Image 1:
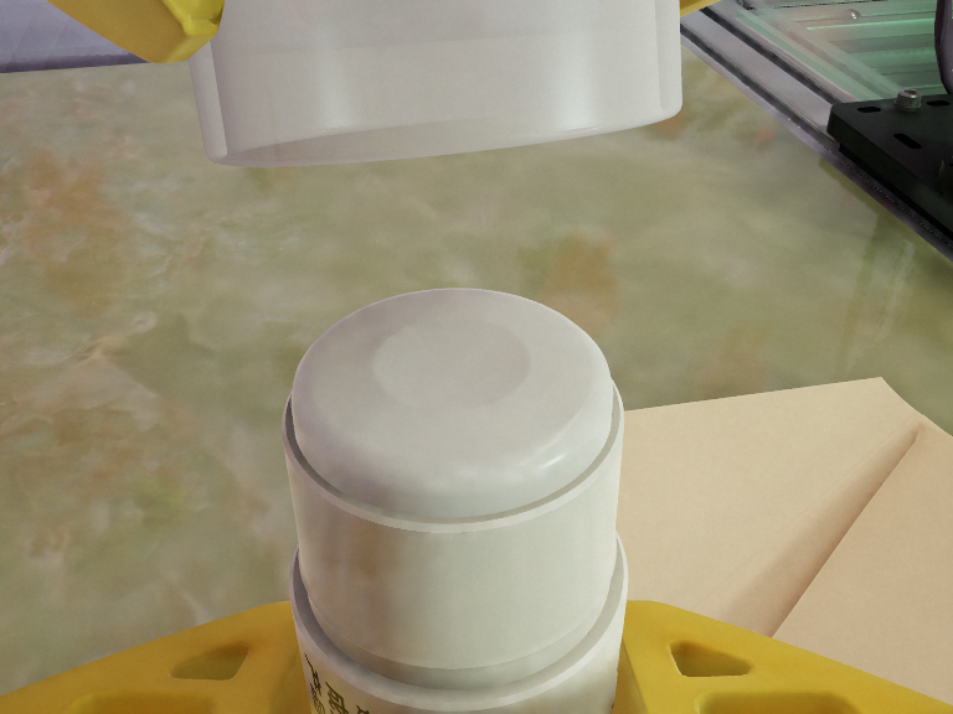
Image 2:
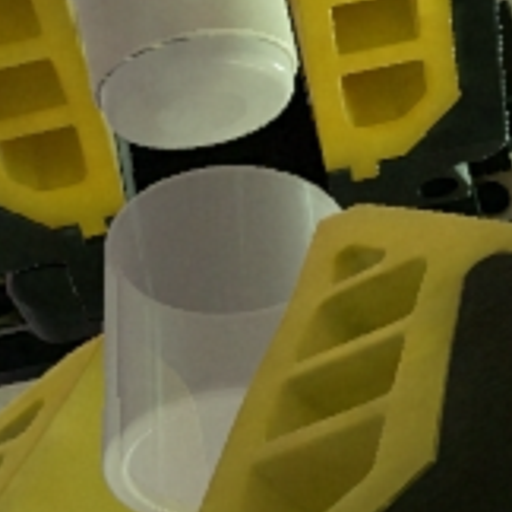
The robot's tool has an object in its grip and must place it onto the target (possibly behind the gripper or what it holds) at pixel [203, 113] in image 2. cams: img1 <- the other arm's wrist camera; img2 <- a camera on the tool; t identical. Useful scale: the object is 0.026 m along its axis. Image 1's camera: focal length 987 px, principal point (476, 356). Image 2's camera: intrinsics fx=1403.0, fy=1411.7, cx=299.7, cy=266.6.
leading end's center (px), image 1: (444, 134)
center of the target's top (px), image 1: (454, 358)
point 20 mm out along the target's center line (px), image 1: (449, 46)
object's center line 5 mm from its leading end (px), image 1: (434, 38)
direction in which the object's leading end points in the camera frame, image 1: [0.10, 0.95, 0.29]
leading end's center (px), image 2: (228, 246)
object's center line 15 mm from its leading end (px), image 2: (236, 367)
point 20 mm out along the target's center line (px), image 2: (240, 287)
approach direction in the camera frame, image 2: [-0.21, -0.92, 0.32]
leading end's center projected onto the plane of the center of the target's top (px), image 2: (200, 115)
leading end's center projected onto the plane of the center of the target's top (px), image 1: (448, 360)
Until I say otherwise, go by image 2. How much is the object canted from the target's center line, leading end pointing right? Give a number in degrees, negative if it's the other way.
6
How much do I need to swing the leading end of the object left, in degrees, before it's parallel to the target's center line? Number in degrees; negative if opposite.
6
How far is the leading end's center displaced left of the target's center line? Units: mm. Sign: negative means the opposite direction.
0
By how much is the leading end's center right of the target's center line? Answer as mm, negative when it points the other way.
0
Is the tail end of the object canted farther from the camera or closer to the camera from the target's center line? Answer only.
closer
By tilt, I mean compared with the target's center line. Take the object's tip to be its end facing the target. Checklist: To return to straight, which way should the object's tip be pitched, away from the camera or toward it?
The tip should be pitched 18° toward the camera.
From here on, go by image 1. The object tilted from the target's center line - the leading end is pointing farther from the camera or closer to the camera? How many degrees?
closer, 19°
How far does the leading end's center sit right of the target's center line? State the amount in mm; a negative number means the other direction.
0
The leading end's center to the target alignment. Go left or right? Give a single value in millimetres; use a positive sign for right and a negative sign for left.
0
